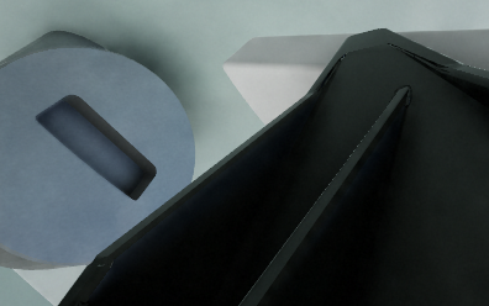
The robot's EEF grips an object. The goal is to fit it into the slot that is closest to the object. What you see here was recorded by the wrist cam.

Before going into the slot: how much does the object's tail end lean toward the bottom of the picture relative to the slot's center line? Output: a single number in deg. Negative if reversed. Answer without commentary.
15
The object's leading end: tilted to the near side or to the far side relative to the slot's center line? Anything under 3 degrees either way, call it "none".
far side
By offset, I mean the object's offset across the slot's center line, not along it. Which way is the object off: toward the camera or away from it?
Away from the camera, 4.1 mm.
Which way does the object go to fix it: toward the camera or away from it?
Toward the camera, 4.1 mm.
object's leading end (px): (272, 102)
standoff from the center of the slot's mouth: 97.2 mm
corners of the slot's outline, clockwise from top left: (31, 119), (72, 89), (160, 171), (134, 203)
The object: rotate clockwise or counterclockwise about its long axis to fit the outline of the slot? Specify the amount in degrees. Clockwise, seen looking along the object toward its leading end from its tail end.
clockwise, 5 degrees
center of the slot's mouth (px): (104, 148)
